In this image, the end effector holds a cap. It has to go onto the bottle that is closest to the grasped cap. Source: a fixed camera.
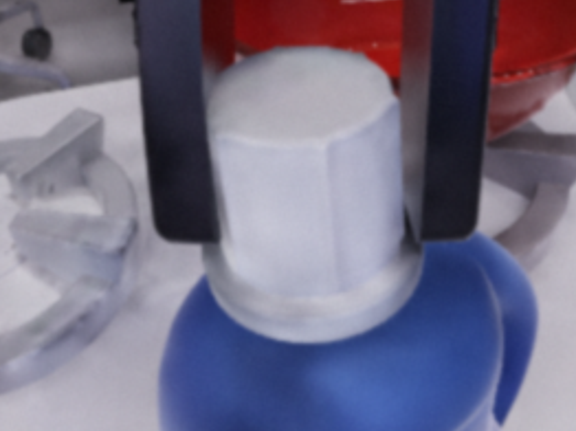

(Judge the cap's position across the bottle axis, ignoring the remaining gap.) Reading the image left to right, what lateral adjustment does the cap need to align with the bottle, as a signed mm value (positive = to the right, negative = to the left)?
+1.5 mm
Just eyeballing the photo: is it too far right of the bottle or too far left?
It's too far left.
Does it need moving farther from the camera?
Yes.
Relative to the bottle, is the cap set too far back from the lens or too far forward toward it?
Too far forward toward the lens, 2.1 mm.
